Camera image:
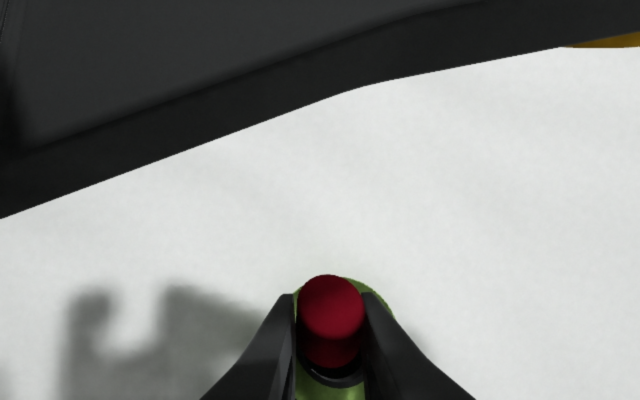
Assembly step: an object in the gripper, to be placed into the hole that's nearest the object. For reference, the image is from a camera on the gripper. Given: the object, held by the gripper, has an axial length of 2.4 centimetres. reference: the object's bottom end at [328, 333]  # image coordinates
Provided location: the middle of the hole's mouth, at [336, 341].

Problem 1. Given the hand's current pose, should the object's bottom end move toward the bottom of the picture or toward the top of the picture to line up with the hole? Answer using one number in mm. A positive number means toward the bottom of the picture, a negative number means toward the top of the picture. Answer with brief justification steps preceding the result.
Leading end at [328, 333], hole at [336, 341]
Gap along the axis ≈ 5.4 mm
Pushed straight in, it lands at [326, 334]
Its miss has a component of 7.3 px toward the top of the picture
Scale that way ≈ 3.78 px/mm
Offset = 7.3 / 3.78 = 1.9 mm
Answer: +1.9

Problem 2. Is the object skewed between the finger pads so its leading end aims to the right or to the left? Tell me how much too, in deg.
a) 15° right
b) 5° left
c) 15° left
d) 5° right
b

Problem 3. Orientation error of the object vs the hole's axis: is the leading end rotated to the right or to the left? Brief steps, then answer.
Leading end at [328, 333]
20 mm back along its center line: [336, 309]
If it were straight, that would be at [333, 330]
The difference has a component of 3.7 px to the right
At about 4.44 px/mm, that's 3.7 / 4.44 = 0.8 mm
Its tail end leans asin(0.8 / 20) = 2° that way, so its leading end points to the left
Answer: left

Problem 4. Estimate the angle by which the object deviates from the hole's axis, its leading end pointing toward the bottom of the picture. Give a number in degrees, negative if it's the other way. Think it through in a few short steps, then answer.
Leading end at [328, 333]
20 mm back along its center line: [336, 309]
If it were straight, that would be at [333, 330]
The difference has a component of 20.9 px toward the top of the picture
At about 4.61 px/mm, that's 20.9 / 4.61 = 4.5 mm
Its tail end leans asin(4.5 / 20) = 13° that way, so its leading end points toward the bottom of the picture
Answer: +13

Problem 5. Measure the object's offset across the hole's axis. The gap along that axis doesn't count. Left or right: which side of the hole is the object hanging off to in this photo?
left
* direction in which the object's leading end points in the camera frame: [-0.08, 0.54, 0.84]
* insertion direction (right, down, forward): [-0.04, 0.34, 0.94]
